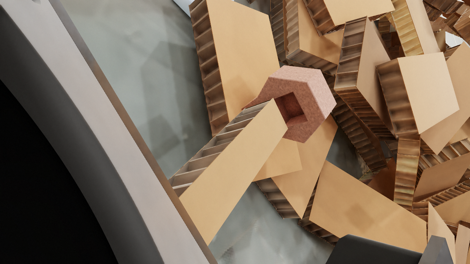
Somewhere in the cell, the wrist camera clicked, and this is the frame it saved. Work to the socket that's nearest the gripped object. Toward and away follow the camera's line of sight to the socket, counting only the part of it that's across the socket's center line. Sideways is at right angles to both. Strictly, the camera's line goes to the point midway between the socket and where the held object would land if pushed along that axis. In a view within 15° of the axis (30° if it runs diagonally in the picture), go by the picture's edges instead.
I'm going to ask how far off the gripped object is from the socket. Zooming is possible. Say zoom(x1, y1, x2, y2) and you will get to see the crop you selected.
zoom(160, 30, 360, 230)
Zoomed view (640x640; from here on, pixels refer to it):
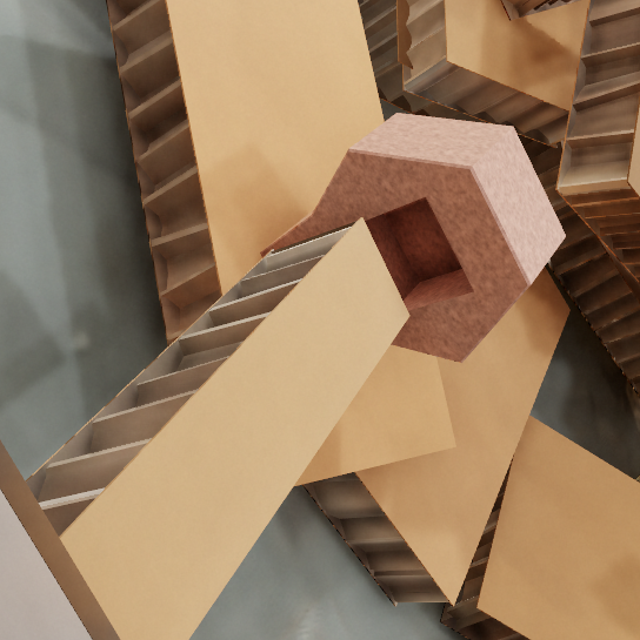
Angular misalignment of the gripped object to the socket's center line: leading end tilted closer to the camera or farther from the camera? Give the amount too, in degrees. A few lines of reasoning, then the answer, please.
If it were straight, the gripped object would be seen about 40° from end-on
It's seen about 35° from end-on
Its tail end leans 40 - 35 = 5° closer to the camera, so its leading end points farther from the camera
=> 5° farther
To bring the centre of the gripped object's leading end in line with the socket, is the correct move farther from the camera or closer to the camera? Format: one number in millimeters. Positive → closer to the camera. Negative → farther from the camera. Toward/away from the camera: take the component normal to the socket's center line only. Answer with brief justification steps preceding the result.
Leading end at (339, 281), socket at (406, 259)
Gap along the axis ≈ 24.1 mm
Pushed straight in, it lands at (384, 239)
Its miss has a component of 0.4 px farther from the camera
Scale that way ≈ 3.24 px/mm
Offset = 0.4 / 3.24 = 0.1 mm
=> 0.1
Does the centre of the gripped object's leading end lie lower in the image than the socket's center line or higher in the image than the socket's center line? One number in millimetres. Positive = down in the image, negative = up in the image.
-7.6
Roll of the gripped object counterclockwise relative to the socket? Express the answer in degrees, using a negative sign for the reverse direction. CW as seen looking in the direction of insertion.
-3
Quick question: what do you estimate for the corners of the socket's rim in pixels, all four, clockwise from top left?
(341, 230), (425, 196), (474, 291), (388, 316)
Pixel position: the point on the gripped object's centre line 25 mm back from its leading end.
(295, 332)
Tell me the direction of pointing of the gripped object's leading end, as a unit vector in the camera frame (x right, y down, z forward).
[0.46, -0.47, 0.75]
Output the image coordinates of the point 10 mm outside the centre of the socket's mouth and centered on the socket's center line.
(388, 277)
